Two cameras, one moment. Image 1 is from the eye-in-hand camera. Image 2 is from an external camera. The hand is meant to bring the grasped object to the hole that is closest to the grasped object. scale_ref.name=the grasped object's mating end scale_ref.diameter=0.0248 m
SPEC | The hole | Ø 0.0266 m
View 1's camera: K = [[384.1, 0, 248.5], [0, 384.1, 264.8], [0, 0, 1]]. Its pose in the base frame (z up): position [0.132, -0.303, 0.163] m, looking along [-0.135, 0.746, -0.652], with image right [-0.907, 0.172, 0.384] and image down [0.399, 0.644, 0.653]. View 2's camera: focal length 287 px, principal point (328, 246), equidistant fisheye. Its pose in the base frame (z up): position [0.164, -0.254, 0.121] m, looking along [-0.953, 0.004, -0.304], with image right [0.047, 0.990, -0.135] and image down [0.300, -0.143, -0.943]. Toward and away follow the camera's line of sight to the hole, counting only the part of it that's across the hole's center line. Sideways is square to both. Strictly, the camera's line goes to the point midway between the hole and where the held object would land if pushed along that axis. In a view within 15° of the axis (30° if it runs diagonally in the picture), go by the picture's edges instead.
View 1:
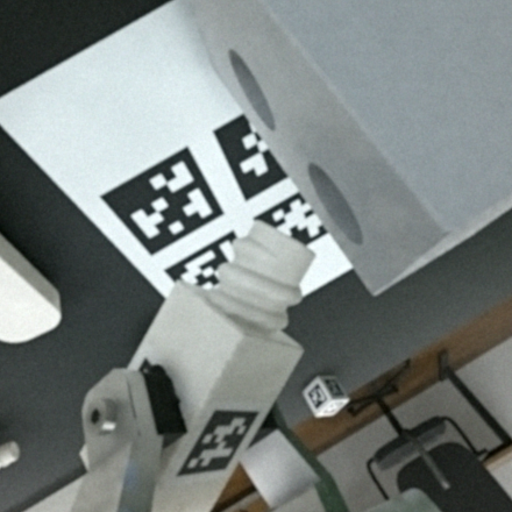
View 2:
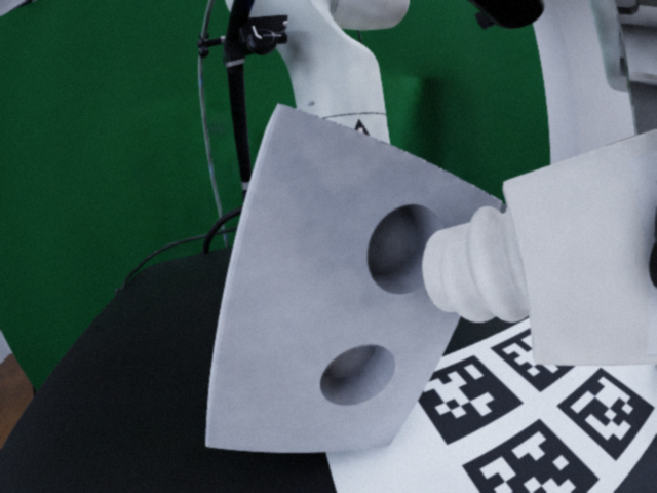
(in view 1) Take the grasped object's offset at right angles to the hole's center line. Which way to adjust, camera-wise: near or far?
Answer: Near.

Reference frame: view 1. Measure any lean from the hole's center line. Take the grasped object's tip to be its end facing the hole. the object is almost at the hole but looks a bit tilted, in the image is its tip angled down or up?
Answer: its tip is angled up.
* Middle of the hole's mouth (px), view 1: (334, 204)
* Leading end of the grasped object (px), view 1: (286, 236)
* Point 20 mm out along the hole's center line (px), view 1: (273, 243)
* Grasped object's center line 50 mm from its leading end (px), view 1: (200, 387)
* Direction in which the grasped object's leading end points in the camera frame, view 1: [0.49, -0.87, -0.05]
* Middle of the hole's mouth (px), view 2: (409, 251)
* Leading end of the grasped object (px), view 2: (447, 270)
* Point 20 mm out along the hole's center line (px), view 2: (453, 274)
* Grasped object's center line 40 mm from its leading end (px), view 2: (615, 242)
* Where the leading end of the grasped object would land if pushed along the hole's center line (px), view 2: (413, 252)
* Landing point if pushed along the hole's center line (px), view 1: (333, 206)

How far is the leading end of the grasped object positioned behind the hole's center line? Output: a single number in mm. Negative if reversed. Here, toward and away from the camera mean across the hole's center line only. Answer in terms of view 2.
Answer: 2

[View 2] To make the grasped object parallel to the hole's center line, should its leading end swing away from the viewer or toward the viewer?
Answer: Away
